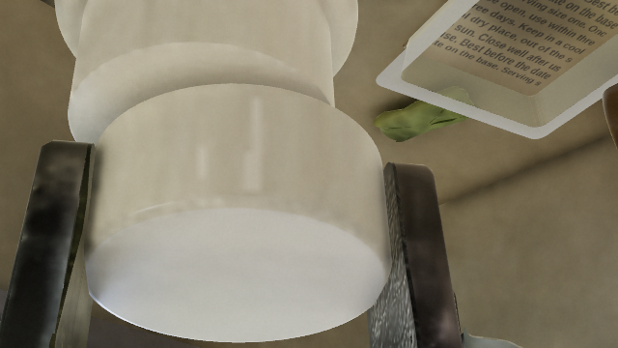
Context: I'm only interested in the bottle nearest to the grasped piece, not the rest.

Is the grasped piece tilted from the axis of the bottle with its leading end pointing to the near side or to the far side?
far side
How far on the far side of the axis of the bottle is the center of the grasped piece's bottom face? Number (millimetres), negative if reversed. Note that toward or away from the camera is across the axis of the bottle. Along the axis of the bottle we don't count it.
5.7
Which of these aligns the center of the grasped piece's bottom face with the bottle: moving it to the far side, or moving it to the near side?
near side
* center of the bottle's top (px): [206, 134]
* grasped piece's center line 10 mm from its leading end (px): [239, 233]
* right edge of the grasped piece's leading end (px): [383, 183]
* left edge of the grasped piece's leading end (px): [91, 172]
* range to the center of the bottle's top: 11.3 cm
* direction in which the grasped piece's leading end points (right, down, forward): [-0.03, -0.83, 0.56]
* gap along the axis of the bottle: 4.3 mm
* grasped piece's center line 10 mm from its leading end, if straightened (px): [239, 234]
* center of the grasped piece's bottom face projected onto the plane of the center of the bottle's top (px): [241, 156]
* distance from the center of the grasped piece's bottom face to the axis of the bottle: 8.0 mm
